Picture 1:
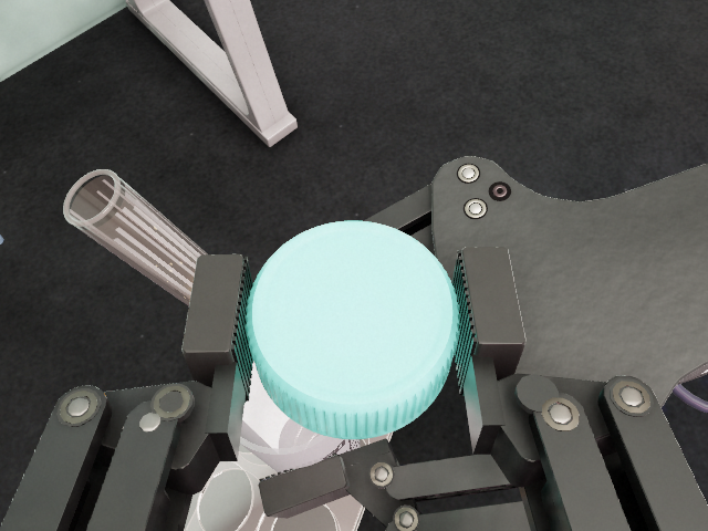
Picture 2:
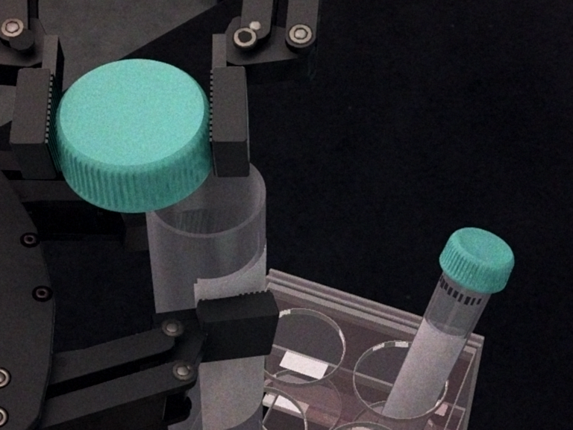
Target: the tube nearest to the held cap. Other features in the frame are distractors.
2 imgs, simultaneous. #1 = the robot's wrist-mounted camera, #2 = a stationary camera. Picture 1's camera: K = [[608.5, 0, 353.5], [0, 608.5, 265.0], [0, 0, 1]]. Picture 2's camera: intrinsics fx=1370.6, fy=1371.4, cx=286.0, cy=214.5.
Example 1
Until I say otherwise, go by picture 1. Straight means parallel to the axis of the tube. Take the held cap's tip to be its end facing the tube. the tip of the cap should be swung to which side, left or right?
right

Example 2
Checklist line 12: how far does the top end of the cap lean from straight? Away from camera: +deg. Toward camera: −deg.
3°

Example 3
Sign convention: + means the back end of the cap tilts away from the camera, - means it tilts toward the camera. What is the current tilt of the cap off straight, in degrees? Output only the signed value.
+3

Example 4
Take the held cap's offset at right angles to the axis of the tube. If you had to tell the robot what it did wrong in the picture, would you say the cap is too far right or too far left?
I'd say it's too far right.

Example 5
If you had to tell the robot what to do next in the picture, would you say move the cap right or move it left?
I'd say move it left.

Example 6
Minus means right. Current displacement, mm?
-14.3 mm
